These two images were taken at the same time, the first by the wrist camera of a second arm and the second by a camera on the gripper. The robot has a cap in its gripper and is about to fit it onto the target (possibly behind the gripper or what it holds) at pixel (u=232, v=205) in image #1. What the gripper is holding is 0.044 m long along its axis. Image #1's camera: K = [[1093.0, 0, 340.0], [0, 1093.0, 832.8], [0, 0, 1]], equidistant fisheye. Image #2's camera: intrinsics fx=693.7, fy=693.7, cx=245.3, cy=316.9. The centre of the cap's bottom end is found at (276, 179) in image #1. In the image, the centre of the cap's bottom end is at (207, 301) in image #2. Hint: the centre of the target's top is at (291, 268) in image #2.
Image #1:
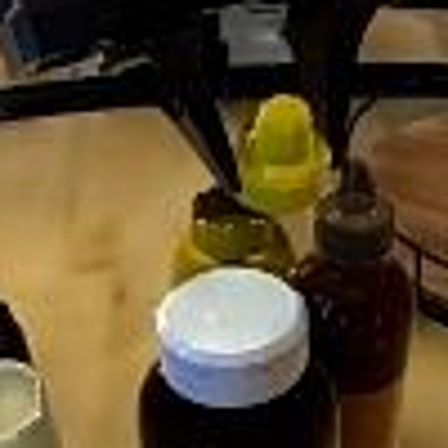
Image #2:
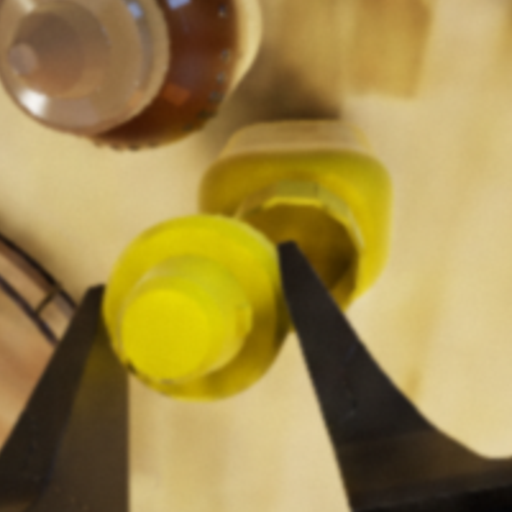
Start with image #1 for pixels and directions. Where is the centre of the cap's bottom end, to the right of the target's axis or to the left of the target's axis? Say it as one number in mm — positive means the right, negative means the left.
18.6
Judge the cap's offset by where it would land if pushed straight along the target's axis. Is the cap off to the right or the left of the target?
It's off to the right.
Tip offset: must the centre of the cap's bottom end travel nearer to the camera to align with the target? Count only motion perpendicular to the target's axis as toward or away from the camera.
yes
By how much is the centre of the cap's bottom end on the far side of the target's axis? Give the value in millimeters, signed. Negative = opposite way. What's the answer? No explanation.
8.9
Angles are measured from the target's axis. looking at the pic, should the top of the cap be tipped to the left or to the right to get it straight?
left
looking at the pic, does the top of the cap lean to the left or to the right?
right
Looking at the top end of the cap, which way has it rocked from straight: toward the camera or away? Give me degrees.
Toward the camera, 14.8°
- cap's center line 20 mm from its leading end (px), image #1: (280, 148)
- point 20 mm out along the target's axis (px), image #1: (230, 166)
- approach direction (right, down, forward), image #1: [-0.03, 0.37, 0.93]
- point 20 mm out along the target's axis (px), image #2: (289, 300)
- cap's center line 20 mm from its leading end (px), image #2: (191, 314)
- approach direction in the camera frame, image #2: [0.08, -0.41, 0.91]
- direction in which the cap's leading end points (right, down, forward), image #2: [0.12, -0.16, 0.98]
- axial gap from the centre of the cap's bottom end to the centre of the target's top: 6.7 mm
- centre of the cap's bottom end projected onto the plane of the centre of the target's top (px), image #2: (211, 290)
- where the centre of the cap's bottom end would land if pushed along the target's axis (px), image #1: (276, 191)
